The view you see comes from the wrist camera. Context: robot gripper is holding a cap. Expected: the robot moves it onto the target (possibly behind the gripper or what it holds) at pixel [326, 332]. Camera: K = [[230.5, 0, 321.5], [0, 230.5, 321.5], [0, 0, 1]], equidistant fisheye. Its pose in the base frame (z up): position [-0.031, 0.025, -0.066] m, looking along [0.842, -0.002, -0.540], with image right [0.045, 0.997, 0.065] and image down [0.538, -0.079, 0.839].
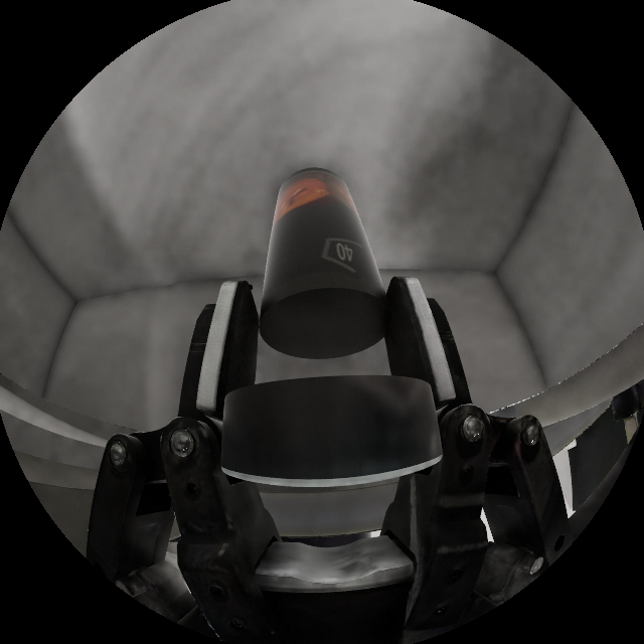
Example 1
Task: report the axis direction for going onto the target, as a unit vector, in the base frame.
[0.00, 0.00, -1.00]

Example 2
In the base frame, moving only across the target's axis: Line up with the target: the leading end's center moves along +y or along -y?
+y

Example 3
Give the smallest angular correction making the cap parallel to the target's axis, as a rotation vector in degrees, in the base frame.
[-1, -1, 0]

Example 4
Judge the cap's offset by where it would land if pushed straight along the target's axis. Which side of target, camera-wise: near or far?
Near.

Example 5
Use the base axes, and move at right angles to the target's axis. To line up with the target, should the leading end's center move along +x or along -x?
+x

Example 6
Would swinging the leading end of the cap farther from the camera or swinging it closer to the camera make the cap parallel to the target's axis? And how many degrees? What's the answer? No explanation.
farther, 0.8°

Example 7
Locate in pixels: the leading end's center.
x=328, y=407

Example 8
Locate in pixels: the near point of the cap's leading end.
x=324, y=376

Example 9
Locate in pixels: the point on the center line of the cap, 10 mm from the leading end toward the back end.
x=331, y=456

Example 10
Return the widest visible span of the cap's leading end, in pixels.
206 px

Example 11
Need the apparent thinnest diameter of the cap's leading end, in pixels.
43 px

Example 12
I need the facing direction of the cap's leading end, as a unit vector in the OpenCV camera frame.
[-0.04, -0.85, 0.53]

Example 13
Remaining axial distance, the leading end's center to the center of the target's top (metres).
0.025 m

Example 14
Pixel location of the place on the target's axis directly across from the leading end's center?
x=333, y=417

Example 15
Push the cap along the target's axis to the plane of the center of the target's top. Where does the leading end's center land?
x=320, y=304
